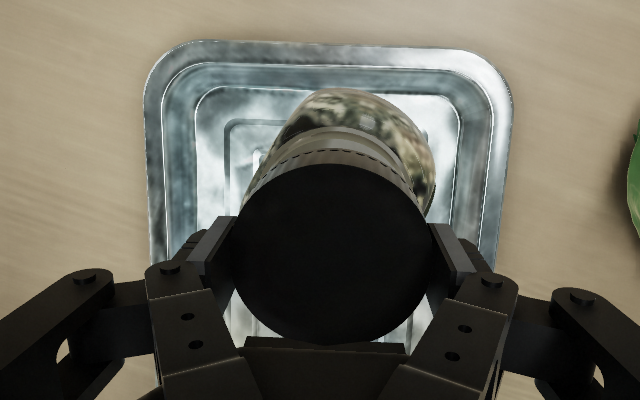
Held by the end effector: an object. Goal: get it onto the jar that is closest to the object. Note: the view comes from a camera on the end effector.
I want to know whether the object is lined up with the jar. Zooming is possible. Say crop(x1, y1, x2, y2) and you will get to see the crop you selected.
crop(170, 70, 490, 390)
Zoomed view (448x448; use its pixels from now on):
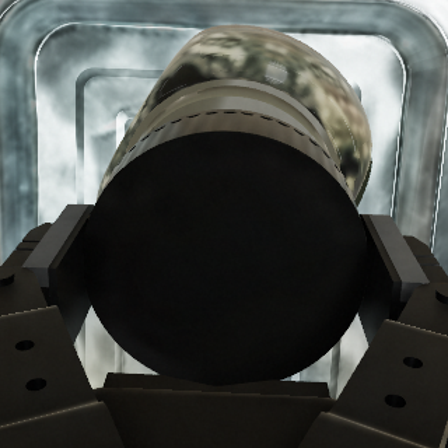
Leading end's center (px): (226,234)
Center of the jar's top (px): (228,203)
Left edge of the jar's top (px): (122,195)
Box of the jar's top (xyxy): [122, 95, 334, 303]
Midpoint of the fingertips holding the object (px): (226,248)
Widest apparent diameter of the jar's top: 212 px
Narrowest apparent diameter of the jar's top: 204 px
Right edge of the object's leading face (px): (355,243)
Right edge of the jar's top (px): (336,210)
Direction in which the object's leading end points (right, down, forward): [0.05, -0.33, 0.94]
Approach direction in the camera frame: [0.05, -0.21, 0.98]
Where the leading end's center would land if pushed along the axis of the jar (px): (227,223)
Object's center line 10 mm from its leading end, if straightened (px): (225,247)
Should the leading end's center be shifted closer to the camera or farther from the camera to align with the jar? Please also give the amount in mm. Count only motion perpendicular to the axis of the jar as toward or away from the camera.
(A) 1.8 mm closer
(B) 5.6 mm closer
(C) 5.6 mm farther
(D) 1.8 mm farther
B
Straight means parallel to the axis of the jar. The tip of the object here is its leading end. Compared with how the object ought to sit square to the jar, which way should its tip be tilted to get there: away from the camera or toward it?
Away from the camera
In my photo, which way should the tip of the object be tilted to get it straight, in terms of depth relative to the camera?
Away from the camera
